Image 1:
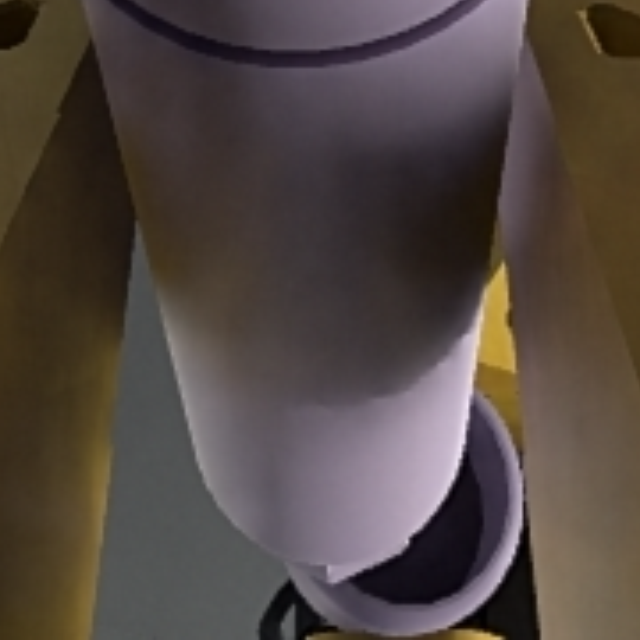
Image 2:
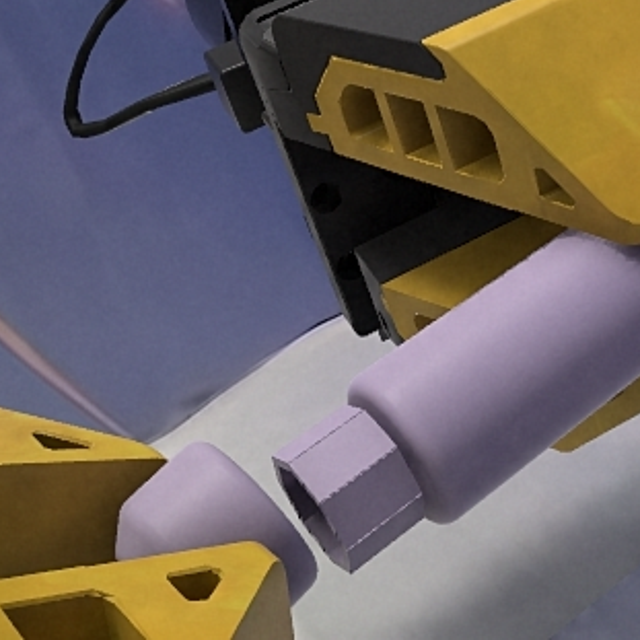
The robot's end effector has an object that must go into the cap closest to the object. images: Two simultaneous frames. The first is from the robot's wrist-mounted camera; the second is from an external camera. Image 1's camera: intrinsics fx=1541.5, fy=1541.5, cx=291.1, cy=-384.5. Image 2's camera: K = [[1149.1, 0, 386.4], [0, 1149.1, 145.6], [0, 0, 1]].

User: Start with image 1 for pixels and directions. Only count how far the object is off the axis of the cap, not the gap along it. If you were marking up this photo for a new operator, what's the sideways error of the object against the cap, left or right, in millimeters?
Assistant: Left, 7 mm
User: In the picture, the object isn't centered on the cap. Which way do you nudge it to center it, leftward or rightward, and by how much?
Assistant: Rightward, 7 mm
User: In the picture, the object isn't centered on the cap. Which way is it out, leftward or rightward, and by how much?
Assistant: Leftward, 7 mm
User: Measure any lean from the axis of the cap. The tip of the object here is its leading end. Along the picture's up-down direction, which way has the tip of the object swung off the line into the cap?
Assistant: Downward
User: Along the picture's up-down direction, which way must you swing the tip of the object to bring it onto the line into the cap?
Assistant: Upward
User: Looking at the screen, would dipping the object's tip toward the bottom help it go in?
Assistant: No
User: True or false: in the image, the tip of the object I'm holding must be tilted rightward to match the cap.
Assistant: False
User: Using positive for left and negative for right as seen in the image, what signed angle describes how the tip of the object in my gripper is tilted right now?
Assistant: -7°
